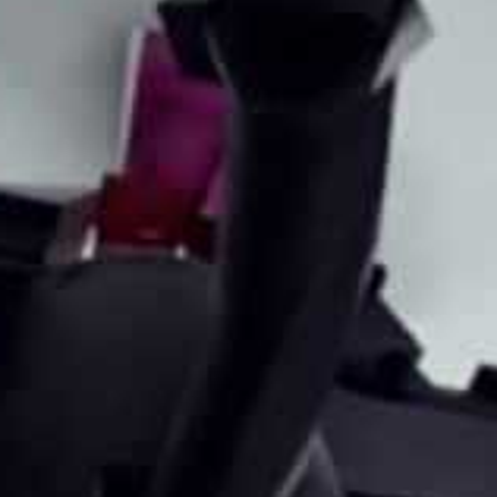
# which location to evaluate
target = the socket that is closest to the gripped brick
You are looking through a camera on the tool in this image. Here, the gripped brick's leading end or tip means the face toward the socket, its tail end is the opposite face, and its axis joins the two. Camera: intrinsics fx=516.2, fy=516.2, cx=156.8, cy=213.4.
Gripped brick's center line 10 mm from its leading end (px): (135, 236)
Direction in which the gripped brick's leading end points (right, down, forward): [0.13, -0.92, 0.38]
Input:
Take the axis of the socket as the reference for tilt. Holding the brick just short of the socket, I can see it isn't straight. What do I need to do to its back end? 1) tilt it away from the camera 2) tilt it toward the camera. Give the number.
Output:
2
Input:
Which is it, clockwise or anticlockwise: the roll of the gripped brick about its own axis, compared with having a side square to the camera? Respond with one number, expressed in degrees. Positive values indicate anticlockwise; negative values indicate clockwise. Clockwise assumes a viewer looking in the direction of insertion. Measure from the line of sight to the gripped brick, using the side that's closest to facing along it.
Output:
-2
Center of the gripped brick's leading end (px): (139, 212)
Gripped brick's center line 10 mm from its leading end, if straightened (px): (136, 232)
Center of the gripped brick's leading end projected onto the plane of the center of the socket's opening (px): (147, 157)
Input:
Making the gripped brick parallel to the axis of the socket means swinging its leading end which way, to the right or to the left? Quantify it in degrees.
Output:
1° left
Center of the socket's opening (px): (180, 160)
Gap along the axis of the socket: 31.0 mm
